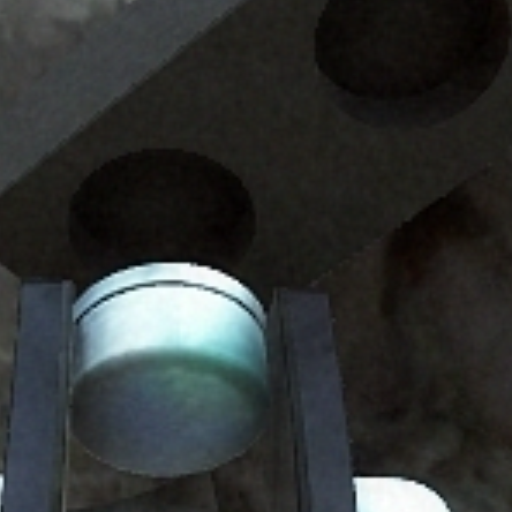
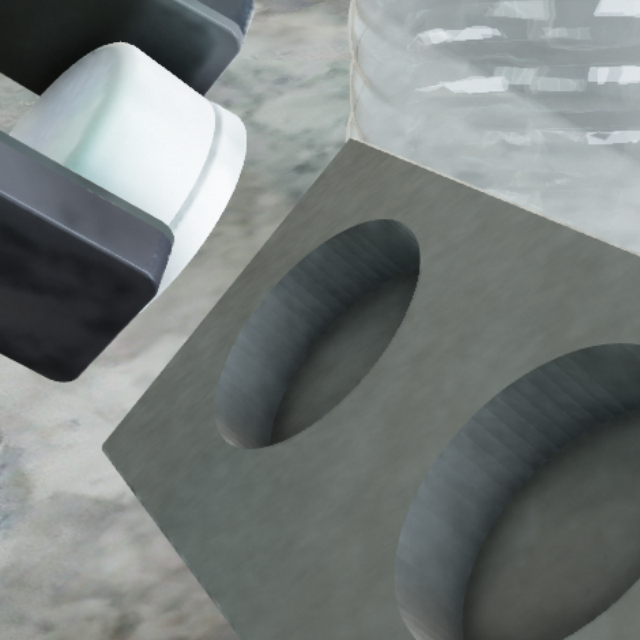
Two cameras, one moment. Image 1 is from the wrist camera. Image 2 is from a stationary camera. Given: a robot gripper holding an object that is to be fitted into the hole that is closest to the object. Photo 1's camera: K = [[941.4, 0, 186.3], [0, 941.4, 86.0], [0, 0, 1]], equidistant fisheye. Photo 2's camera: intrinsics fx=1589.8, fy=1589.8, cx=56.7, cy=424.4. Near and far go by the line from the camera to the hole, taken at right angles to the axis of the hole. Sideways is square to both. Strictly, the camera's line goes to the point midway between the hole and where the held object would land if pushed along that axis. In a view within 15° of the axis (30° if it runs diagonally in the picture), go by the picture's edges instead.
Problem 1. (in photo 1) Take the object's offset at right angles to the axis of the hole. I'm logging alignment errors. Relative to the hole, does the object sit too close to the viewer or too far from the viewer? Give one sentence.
It sits too far from the viewer.

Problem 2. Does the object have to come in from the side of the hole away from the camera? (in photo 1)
Yes

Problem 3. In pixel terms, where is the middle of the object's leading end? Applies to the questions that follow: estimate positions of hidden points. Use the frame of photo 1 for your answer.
(166, 338)

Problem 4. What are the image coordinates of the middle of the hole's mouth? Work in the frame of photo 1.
(161, 226)

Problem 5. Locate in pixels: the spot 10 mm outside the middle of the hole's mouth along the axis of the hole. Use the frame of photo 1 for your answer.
(163, 269)

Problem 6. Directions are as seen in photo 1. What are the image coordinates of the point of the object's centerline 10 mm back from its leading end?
(169, 391)

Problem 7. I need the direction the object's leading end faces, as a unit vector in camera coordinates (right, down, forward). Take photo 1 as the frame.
[-0.06, -0.51, 0.86]

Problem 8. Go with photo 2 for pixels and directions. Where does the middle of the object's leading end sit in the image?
(148, 228)

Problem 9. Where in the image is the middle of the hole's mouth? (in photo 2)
(312, 332)

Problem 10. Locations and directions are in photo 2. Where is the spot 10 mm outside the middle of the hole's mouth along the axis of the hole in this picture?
(246, 278)

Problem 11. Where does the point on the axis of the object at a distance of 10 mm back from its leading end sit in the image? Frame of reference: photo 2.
(76, 171)

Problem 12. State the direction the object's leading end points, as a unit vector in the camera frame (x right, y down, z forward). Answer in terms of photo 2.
[0.76, 0.53, 0.38]

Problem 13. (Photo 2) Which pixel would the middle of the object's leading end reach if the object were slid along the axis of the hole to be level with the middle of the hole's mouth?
(291, 343)

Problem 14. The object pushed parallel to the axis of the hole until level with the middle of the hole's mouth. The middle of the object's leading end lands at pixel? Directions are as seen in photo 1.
(161, 242)

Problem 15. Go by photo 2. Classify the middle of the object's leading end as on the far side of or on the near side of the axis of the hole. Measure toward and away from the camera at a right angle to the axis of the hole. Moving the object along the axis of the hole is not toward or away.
far side

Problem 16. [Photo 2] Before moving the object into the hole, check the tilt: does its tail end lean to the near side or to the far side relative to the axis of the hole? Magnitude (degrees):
0°
